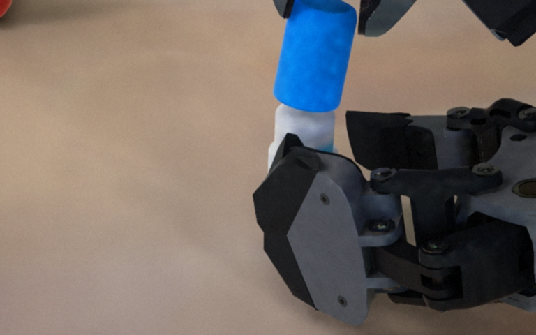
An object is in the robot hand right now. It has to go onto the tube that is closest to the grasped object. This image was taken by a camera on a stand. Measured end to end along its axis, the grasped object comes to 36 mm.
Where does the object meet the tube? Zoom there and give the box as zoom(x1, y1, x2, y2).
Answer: zoom(210, 0, 420, 210)
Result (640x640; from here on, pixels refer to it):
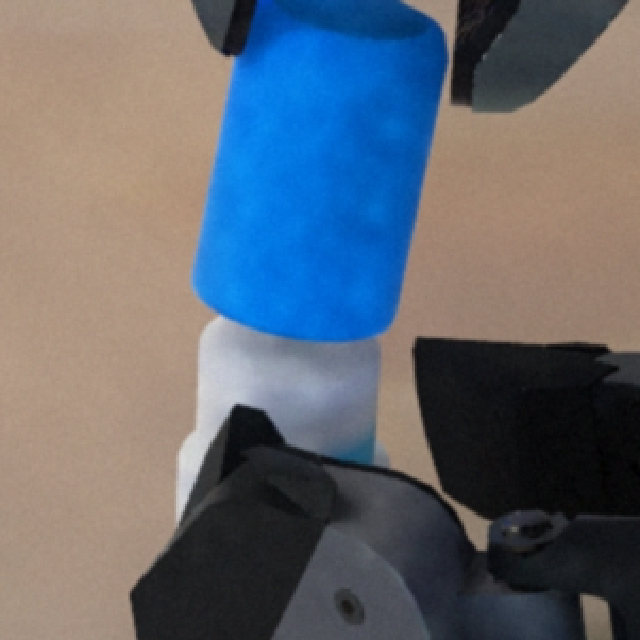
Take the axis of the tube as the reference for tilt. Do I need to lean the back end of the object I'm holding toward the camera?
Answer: Yes.
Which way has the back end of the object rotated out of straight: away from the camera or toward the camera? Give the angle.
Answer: Away from the camera, 8°
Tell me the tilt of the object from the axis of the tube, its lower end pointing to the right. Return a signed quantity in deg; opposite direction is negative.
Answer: -8
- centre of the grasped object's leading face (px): (293, 298)
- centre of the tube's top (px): (290, 340)
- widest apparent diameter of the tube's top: 183 px
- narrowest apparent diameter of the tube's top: 95 px
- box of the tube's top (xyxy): [198, 293, 381, 389]
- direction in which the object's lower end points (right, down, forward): [-0.17, 0.88, 0.44]
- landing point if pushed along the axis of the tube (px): (290, 341)
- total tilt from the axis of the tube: 11°
